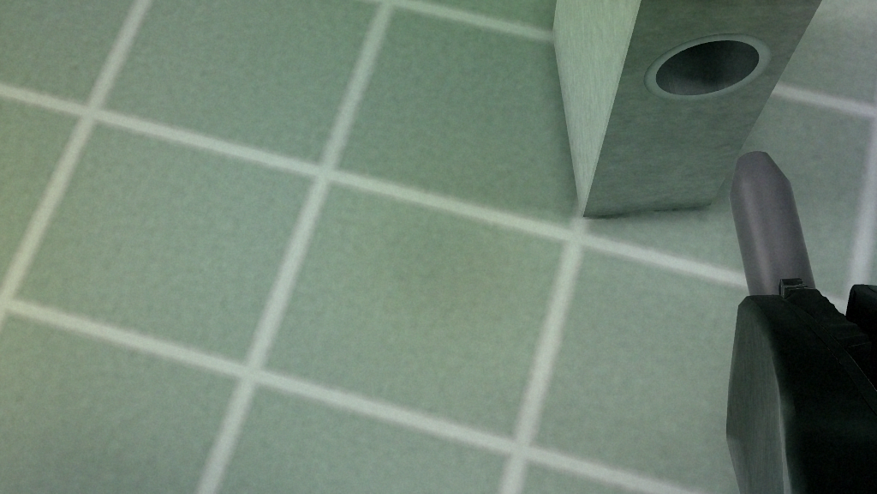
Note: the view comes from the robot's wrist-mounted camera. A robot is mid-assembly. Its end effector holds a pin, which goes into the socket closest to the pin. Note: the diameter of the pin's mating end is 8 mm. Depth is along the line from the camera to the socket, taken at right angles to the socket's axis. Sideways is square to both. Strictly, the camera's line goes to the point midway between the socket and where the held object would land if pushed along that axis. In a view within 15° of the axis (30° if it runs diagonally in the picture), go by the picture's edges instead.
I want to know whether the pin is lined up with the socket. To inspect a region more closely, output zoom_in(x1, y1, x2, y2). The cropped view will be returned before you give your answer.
zoom_in(447, 0, 877, 430)
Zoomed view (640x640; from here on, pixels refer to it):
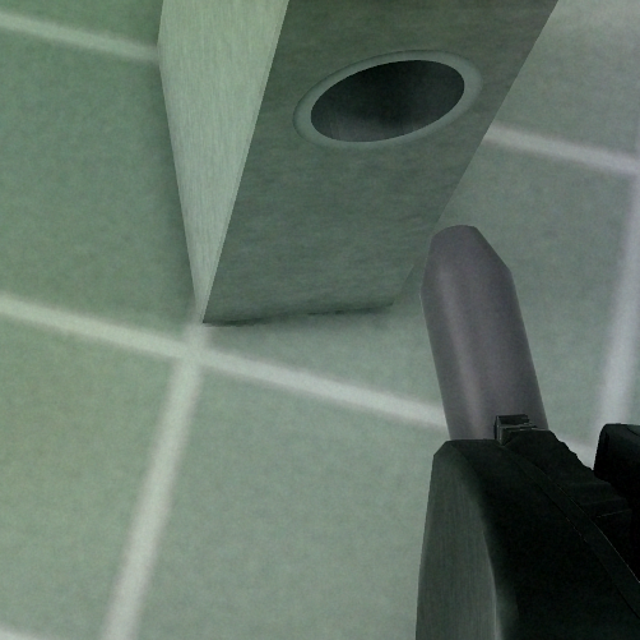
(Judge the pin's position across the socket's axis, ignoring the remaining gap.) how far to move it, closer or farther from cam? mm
closer, 3.4 mm
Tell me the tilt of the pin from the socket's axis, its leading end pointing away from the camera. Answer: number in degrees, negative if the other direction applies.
-1
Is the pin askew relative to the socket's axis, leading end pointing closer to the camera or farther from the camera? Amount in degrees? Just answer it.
1° closer
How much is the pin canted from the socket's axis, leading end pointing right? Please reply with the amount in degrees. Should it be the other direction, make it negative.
0
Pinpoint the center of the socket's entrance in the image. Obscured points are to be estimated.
(386, 103)
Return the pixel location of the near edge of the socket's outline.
(377, 65)
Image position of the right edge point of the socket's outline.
(464, 83)
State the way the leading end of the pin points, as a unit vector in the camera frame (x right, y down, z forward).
[-0.09, -0.93, 0.36]
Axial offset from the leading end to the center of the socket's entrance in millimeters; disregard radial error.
12.6 mm
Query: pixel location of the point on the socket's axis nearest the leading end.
(413, 226)
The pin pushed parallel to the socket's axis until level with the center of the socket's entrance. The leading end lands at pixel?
(426, 111)
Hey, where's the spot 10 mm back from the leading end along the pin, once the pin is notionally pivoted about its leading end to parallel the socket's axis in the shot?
(477, 336)
